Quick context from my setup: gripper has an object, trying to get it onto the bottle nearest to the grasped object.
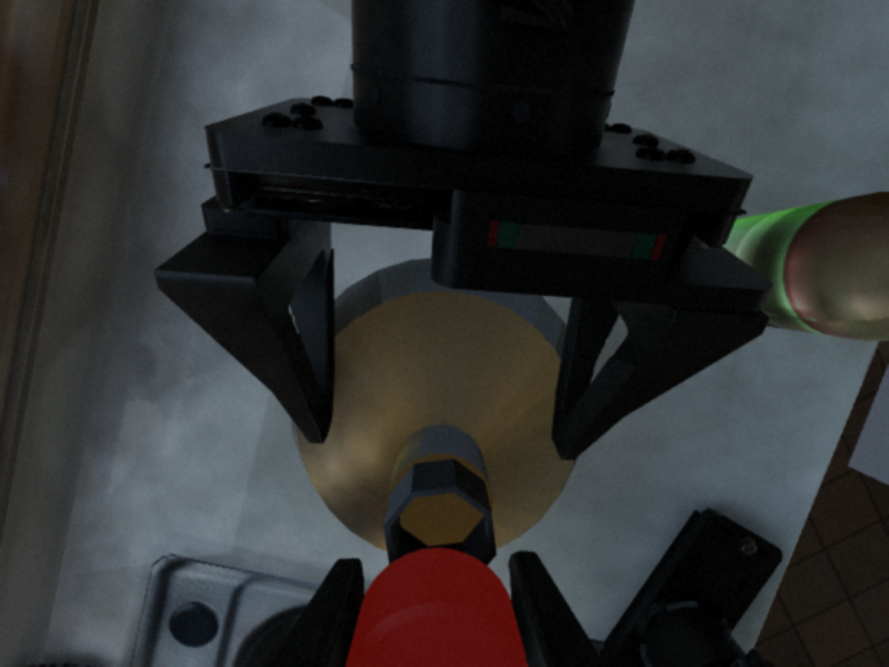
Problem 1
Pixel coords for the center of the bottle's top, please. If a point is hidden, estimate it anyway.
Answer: (440, 540)
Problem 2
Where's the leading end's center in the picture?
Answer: (436, 619)
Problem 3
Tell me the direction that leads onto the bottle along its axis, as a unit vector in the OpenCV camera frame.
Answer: [-0.01, -0.12, 0.99]
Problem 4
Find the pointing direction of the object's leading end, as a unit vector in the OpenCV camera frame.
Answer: [-0.02, -0.01, 1.00]
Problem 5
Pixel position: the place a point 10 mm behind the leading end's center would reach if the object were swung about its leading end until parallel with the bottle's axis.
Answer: (436, 659)
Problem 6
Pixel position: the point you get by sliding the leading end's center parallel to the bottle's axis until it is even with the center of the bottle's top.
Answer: (436, 585)
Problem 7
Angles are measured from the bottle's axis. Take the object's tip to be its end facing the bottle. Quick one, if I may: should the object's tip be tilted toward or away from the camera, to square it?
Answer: Toward
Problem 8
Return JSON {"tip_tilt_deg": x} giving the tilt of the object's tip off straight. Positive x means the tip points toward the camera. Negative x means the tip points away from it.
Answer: {"tip_tilt_deg": -6}
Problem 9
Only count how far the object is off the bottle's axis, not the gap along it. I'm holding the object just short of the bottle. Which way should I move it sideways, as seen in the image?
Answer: Right.
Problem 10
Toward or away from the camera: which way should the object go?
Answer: Toward the camera
